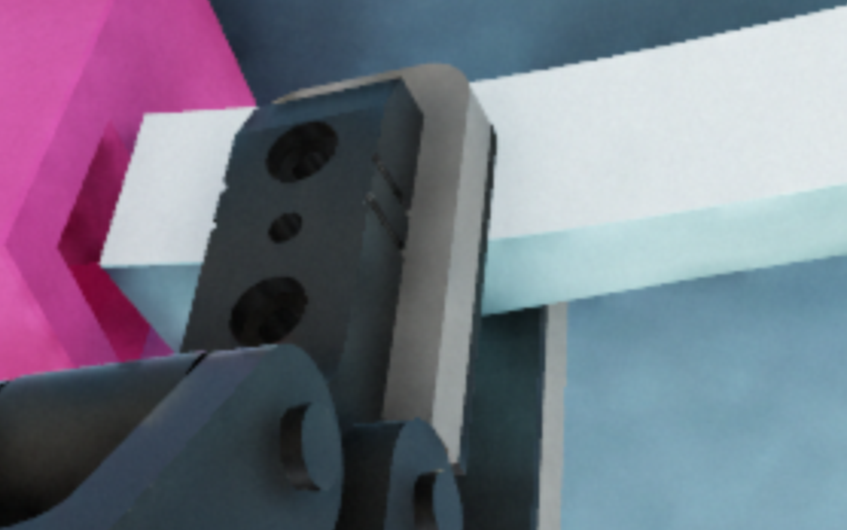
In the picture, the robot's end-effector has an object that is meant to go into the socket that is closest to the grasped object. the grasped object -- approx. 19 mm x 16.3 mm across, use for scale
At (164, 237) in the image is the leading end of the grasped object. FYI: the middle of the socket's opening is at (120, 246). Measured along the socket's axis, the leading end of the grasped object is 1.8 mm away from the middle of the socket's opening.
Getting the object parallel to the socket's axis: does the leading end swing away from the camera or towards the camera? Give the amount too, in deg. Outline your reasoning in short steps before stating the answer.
If it were straight, the object would be seen about 66° from end-on
It's seen about 59° from end-on
Its rear end leans 66 - 59 = 7° towards the camera, so its leading end points away from the camera
Answer: 7° towards
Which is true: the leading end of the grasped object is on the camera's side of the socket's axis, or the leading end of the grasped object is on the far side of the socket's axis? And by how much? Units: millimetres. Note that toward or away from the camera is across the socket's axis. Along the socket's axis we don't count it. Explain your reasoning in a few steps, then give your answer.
Leading end at (164, 237), socket at (120, 246)
Gap along the axis ≈ 1.8 mm
Pushed straight in, it lands at (147, 240)
Its miss has a component of 27.8 px away from the camera
Scale that way ≈ 4.3 px/mm
Offset = 27.8 / 4.3 = 6.5 mm
Answer: 6.5 mm to the far side
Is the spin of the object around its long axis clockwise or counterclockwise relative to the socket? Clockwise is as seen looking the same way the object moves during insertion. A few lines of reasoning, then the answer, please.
Across its leading end, its midline runs from (142, 315) to (183, 165)
Matched to the socket, that would run from (133, 303) to (191, 177)
So it's rolled about 11° counterclockwise
Answer: counterclockwise
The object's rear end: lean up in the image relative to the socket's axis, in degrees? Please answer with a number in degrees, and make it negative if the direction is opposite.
0
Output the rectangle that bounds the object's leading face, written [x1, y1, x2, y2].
[98, 114, 220, 363]
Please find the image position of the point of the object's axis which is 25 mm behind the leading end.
(390, 195)
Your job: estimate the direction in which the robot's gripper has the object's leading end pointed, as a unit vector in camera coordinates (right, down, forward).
[-0.86, 0.23, 0.46]
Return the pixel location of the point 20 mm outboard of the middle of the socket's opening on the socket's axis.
(312, 208)
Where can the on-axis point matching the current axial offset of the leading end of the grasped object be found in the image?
(137, 243)
